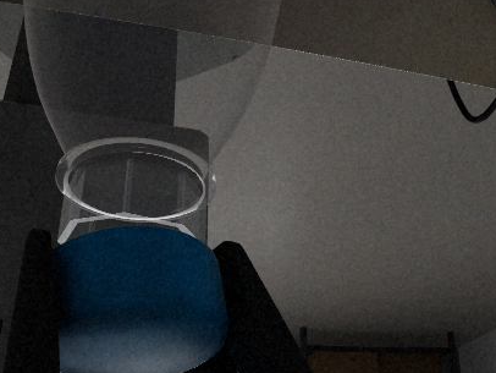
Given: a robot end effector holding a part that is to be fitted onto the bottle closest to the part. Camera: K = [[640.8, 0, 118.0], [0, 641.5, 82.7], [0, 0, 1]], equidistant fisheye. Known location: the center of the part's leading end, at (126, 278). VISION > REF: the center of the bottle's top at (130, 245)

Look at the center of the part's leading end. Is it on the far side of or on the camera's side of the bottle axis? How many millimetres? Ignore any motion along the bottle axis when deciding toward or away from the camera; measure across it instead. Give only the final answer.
0.8 mm to the camera's side

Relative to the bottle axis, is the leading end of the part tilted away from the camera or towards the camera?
away

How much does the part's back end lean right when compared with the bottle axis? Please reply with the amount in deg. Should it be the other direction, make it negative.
9

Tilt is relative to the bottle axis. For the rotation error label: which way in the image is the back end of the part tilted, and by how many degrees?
Right, 9°

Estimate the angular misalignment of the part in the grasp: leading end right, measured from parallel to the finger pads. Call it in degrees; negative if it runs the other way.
1

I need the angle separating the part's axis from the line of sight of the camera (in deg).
58

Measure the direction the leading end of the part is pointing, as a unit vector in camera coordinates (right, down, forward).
[-0.07, -0.65, 0.75]

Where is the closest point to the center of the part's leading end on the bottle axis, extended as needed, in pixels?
(127, 279)

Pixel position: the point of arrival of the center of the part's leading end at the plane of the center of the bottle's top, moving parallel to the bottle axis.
(129, 243)

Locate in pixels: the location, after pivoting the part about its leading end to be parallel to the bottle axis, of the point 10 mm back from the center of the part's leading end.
(121, 331)

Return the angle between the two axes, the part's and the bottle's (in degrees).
14
